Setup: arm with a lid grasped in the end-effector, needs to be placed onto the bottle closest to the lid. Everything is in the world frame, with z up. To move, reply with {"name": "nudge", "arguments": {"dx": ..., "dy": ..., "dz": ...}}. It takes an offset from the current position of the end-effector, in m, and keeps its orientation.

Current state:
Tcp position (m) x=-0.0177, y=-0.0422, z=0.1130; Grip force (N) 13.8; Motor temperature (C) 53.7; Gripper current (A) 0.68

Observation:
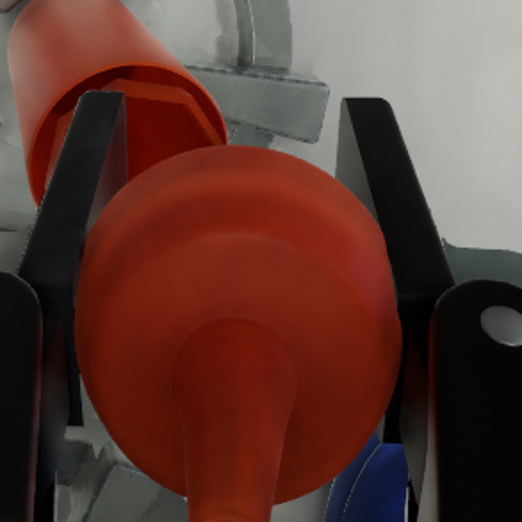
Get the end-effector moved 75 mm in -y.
{"name": "nudge", "arguments": {"dx": 0.0000, "dy": -0.0750, "dz": 0.0000}}
